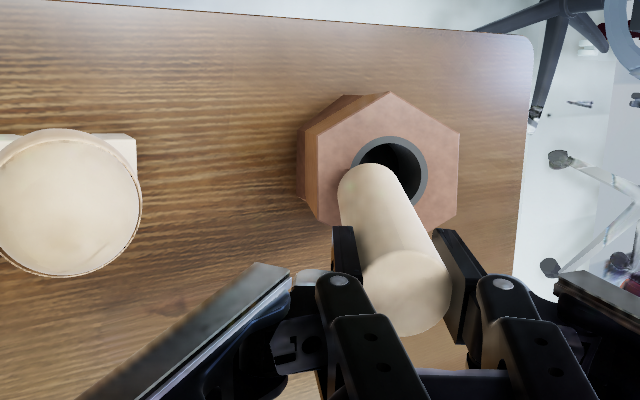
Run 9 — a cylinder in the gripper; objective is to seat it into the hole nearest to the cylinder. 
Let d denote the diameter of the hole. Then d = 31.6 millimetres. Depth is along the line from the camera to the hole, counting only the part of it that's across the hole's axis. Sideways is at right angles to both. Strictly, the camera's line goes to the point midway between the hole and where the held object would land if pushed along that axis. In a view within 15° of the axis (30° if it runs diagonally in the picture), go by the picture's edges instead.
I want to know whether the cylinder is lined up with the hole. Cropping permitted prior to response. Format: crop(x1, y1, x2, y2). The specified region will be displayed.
crop(270, 70, 550, 350)
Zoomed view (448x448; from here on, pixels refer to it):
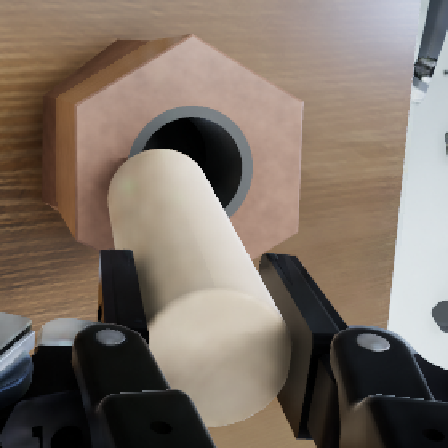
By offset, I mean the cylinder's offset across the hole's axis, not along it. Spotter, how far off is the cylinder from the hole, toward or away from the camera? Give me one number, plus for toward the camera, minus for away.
+5.7 mm
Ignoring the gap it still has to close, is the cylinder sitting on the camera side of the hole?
Yes
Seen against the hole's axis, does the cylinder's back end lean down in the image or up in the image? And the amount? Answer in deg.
Down, 12°
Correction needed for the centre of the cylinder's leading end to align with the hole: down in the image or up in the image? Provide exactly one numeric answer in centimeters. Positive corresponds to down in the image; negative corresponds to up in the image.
-1.12
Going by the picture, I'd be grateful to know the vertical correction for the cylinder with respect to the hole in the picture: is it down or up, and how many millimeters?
Up, 11.2 mm
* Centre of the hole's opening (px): [190, 170]
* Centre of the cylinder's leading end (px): [158, 196]
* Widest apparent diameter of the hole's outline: 108 px
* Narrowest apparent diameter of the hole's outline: 102 px
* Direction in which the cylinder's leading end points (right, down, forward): [-0.02, -0.35, 0.94]
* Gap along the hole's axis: 0.43 cm
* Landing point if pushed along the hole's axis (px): [154, 194]
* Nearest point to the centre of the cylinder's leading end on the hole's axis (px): [194, 172]
